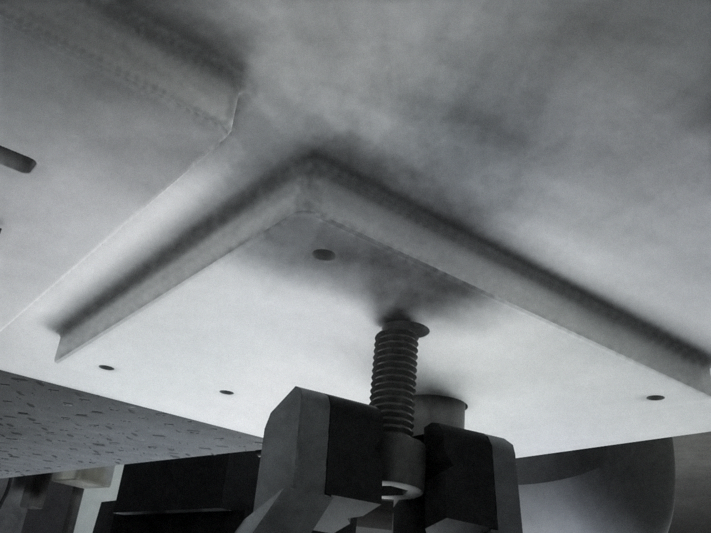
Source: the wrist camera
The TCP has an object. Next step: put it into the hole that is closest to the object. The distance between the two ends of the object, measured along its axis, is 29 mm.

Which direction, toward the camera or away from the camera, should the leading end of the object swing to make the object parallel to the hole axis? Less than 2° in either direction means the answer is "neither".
Toward

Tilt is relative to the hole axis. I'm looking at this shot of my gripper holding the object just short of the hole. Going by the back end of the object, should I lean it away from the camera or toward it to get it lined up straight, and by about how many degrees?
Away from the camera, 4°

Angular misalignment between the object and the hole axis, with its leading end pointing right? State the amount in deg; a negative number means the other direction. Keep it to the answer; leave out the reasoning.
0

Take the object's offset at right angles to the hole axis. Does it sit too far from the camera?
No.

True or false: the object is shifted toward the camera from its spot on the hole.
True
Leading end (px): (396, 336)
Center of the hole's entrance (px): (405, 330)
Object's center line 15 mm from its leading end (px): (391, 413)
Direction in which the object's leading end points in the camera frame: [0.09, -0.86, 0.50]
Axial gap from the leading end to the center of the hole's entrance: 1.9 mm
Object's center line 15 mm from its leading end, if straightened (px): (391, 415)
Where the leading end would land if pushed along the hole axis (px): (397, 326)
